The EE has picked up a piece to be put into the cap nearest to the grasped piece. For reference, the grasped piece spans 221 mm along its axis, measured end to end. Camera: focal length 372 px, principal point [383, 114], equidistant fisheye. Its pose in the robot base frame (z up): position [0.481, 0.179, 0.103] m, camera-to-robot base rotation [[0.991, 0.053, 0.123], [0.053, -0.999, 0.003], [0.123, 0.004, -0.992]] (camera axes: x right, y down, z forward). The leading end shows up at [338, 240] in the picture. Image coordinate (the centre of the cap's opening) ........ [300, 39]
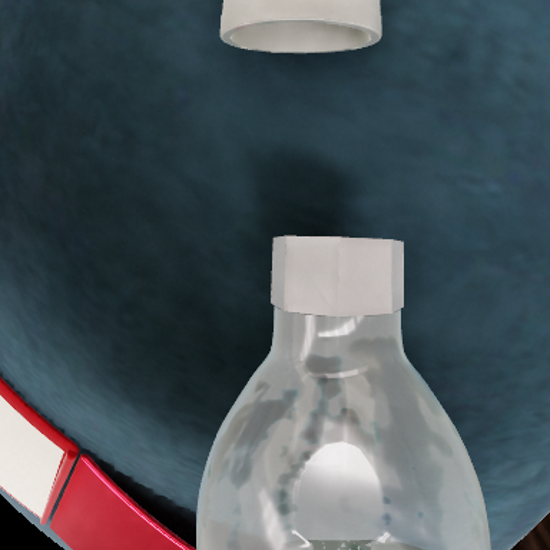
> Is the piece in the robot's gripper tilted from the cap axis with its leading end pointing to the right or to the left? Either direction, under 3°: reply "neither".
right
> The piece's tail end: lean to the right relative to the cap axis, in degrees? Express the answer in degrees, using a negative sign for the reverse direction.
-5
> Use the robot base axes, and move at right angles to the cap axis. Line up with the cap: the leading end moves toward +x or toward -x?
-x
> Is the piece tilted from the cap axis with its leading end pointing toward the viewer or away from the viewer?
away
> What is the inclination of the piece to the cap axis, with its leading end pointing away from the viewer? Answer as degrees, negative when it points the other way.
22
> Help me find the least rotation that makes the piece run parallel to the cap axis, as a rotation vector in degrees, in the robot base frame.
[22, 1, 4]
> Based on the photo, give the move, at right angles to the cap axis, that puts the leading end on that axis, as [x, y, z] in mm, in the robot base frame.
[-6.7, -0.4, 0.1]
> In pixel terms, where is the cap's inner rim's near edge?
[297, 22]
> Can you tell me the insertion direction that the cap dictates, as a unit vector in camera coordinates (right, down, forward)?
[-0.01, -1.00, 0.00]
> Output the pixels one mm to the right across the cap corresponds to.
5.0
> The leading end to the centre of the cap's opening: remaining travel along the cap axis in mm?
40.5 mm
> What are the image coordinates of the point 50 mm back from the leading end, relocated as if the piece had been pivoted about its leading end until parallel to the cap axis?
[349, 414]
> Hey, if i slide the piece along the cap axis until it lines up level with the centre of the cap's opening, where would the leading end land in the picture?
[334, 39]
